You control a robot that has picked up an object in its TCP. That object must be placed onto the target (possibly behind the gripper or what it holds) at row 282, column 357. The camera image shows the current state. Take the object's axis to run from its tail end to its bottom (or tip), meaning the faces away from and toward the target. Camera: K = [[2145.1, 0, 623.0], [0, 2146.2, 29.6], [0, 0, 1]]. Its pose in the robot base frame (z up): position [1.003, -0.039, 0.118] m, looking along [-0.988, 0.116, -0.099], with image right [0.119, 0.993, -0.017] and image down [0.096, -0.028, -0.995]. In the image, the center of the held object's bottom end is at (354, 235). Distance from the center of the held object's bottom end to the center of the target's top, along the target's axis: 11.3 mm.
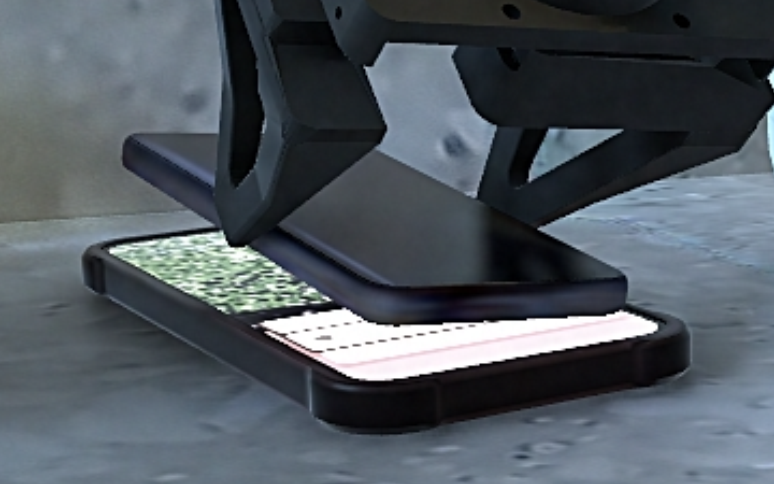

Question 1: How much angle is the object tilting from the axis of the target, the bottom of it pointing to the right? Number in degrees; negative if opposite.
-8.2
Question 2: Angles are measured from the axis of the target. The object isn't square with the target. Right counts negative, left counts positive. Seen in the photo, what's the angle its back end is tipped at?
-8.2°
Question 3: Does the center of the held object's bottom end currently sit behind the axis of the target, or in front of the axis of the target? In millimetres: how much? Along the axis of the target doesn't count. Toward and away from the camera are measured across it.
Hard to tell from this view: probably between 6 mm in front and 4 mm behind. I'd look again from closer, or from another side.
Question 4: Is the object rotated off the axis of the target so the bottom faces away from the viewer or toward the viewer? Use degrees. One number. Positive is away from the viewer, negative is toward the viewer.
3.1
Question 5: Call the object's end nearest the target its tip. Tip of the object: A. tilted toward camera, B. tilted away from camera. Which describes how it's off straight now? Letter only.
B
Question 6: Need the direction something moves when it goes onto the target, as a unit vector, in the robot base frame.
[0.00, 0.00, -1.00]
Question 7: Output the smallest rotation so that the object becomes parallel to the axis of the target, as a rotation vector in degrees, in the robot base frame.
[8, -3, 0]
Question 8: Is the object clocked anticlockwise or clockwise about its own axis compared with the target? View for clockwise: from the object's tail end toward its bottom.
Anticlockwise
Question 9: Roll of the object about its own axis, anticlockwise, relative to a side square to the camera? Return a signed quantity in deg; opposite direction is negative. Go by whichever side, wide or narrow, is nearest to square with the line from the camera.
28.7
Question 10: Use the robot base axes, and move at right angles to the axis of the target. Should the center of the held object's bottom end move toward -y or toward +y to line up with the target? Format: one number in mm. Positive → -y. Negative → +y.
0
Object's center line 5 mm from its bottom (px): (356, 214)
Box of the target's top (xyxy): [65, 210, 714, 389]
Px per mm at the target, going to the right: 4.3
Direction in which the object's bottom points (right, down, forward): [-0.13, 0.98, 0.13]
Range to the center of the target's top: 50.7 cm
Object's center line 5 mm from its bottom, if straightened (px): (353, 214)
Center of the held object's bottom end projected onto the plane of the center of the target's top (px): (355, 283)
